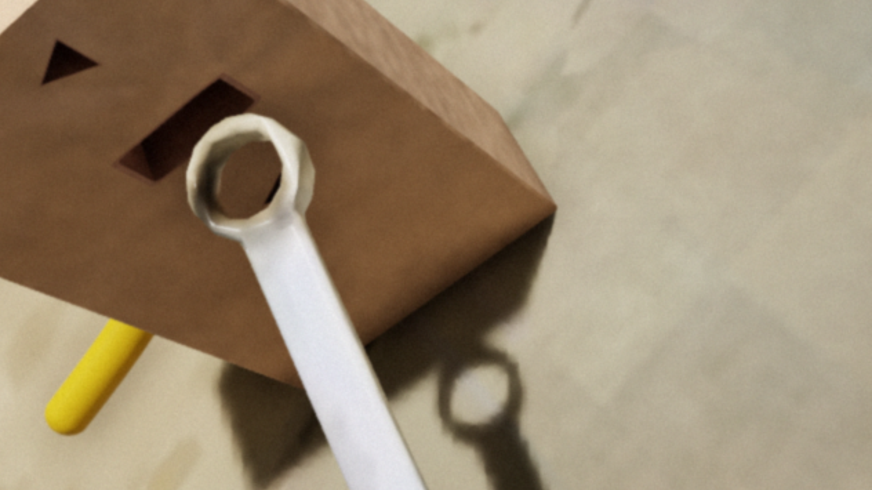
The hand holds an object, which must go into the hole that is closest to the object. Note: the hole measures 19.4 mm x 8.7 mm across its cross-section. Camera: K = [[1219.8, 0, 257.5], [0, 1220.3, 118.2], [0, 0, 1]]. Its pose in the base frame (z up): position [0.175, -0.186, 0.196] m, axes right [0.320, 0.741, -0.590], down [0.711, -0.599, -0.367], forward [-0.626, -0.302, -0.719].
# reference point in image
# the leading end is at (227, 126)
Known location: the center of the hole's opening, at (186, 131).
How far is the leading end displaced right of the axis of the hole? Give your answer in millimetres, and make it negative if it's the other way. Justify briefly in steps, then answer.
Leading end at (227, 126), hole at (186, 131)
Gap along the axis ≈ 3.6 mm
Pushed straight in, it lands at (219, 107)
Its miss has a component of 39.2 px right
Scale that way ≈ 7.26 px/mm
Offset = 39.2 / 7.26 = 5.4 mm
Answer: 5.4

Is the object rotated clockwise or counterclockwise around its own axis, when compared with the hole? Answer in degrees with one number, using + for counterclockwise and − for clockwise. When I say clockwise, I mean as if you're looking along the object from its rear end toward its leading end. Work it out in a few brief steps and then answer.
Across its leading end, its midline runs from (197, 144) to (257, 108)
Matched to the hole, that would run from (199, 145) to (255, 107)
So it's rolled about 7° clockwise
Answer: -7

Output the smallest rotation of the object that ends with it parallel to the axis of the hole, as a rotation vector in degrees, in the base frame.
[0, -15, 6]

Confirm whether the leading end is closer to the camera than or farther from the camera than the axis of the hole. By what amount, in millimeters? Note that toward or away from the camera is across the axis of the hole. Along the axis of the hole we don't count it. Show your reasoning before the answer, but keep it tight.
Leading end at (227, 126), hole at (186, 131)
Gap along the axis ≈ 3.6 mm
Pushed straight in, it lands at (219, 107)
Its miss has a component of 10.0 px closer to the camera
Scale that way ≈ 4.64 px/mm
Offset = 10.0 / 4.64 = 2.2 mm
Answer: closer, 2.2 mm

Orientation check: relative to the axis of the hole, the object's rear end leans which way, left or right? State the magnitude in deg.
right, 1 degree

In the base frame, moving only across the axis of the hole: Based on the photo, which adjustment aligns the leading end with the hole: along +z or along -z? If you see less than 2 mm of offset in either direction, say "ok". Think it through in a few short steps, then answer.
Move right ≈ -5.4 mm, along [0.00, 0.90, -0.44]
Move farther from the camera ≈ 2.2 mm, along [0.00, -0.44, -0.90]
z: -5.4 × -0.44 + 2.2 × -0.9 = 0.4 mm
Answer: ok

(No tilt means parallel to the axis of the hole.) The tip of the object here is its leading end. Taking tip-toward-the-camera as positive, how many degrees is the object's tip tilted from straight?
16 degrees

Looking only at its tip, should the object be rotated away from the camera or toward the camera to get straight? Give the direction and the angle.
Away from the camera, 16°
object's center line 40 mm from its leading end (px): (350, 400)
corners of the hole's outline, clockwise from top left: (116, 162), (218, 76), (257, 101), (157, 183)
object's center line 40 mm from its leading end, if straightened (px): (333, 375)
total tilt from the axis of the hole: 16 degrees
